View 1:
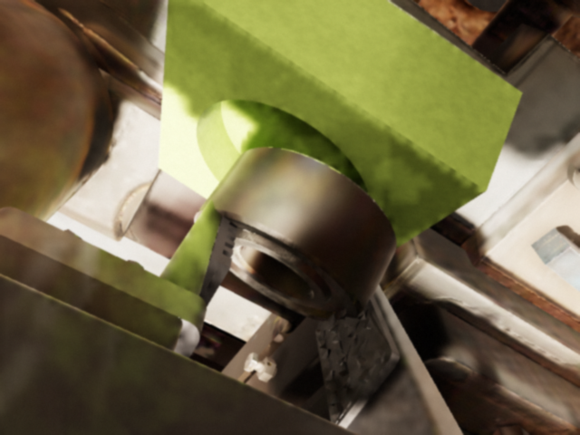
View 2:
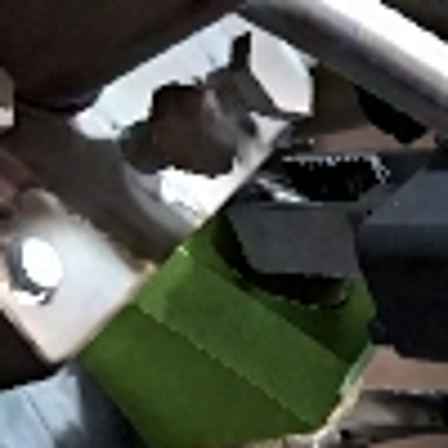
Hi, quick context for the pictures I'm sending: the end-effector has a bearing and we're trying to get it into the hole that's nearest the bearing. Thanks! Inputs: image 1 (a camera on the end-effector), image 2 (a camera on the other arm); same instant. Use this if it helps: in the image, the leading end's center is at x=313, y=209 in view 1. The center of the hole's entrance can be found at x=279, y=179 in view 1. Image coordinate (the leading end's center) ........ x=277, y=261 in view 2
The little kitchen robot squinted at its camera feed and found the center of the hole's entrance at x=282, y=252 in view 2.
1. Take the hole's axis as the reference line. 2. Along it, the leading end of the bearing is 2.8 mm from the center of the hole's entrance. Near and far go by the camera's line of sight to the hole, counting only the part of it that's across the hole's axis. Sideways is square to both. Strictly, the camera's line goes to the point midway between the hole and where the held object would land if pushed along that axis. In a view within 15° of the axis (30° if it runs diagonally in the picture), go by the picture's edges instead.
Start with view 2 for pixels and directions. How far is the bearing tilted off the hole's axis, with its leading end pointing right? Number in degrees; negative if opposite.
4

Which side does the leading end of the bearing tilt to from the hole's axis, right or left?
right

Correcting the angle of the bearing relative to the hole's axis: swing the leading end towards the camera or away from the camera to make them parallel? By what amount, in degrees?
away, 1°

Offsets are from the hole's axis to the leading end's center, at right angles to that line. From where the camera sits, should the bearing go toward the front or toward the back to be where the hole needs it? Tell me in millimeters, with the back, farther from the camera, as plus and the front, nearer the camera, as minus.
+12.6 mm

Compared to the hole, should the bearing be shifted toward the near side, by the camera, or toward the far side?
Toward the far side, 12.6 mm.
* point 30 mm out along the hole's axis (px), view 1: x=222, y=264
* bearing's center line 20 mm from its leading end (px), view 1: x=276, y=267
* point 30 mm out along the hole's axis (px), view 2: x=308, y=190
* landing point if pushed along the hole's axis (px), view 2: x=274, y=267
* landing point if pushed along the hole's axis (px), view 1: x=317, y=201
